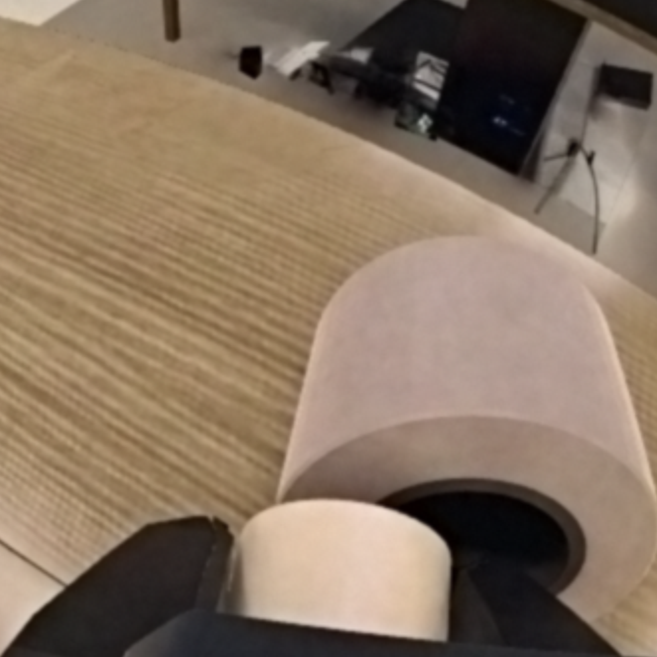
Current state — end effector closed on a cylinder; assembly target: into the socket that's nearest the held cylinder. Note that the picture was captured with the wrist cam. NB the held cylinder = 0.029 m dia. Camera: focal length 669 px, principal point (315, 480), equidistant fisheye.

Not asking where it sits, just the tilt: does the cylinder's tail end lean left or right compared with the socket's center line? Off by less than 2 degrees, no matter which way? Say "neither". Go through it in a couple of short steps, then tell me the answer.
Leading end at (345, 552)
10 mm back along its center line: (336, 620)
If it were straight, that would be at (336, 614)
The difference has a component of 0.2 px left
At about 7.68 px/mm, that's 0.2 / 7.68 = 0.0 mm
Its tail end leans asin(0.0 / 10) = 0° that way
So: neither
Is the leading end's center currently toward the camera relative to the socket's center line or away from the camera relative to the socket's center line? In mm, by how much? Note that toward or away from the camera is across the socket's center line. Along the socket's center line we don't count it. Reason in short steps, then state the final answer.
Leading end at (345, 552), socket at (465, 559)
Gap along the axis ≈ 3.2 mm
Pushed straight in, it lands at (347, 533)
Its miss has a component of 18.3 px toward the camera
Scale that way ≈ 4.17 px/mm
Offset = 18.3 / 4.17 = 4.4 mm
So: Toward, 4.4 mm
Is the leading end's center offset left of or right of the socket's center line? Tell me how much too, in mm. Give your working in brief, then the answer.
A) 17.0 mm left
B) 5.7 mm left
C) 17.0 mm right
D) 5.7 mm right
Leading end at (345, 552), socket at (465, 559)
Gap along the axis ≈ 3.2 mm
Pushed straight in, it lands at (347, 533)
Its miss has a component of 119.8 px left
Scale that way ≈ 7.04 px/mm
Offset = 119.8 / 7.04 = 17.0 mm
So: A
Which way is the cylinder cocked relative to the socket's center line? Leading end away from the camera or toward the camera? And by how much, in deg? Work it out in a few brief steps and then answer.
If it were straight, the cylinder would be seen about 55° from end-on
It's seen about 64° from end-on
Its tail end leans 64 - 55 = 9° away from the camera, so its leading end points toward the camera
So: Toward, 9 degrees
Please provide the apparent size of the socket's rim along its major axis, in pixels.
207 px
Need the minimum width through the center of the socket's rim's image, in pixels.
122 px
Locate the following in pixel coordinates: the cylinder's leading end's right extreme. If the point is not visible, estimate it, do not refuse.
(450, 559)
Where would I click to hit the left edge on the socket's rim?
(362, 552)
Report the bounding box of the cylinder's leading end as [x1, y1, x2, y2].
[241, 497, 450, 594]
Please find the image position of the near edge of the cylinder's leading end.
(339, 497)
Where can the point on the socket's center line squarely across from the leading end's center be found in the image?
(465, 578)
